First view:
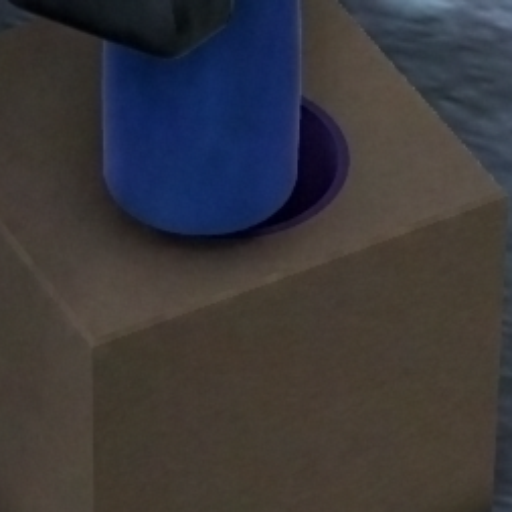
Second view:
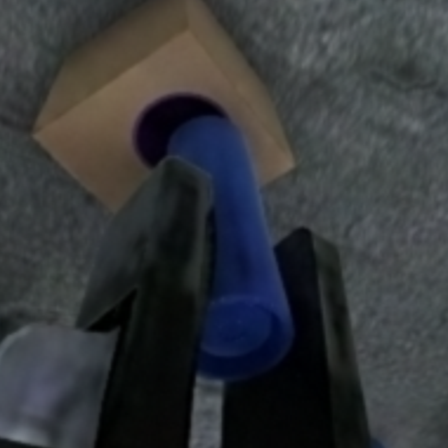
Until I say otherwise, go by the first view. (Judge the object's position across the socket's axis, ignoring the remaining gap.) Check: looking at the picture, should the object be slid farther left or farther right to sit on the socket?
Farther right
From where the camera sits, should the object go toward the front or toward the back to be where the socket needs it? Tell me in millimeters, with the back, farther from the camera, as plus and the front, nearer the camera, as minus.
+4.7 mm
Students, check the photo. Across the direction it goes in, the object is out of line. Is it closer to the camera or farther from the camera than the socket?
Closer
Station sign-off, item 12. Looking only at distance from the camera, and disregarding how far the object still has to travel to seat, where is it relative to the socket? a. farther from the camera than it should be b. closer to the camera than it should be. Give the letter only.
b
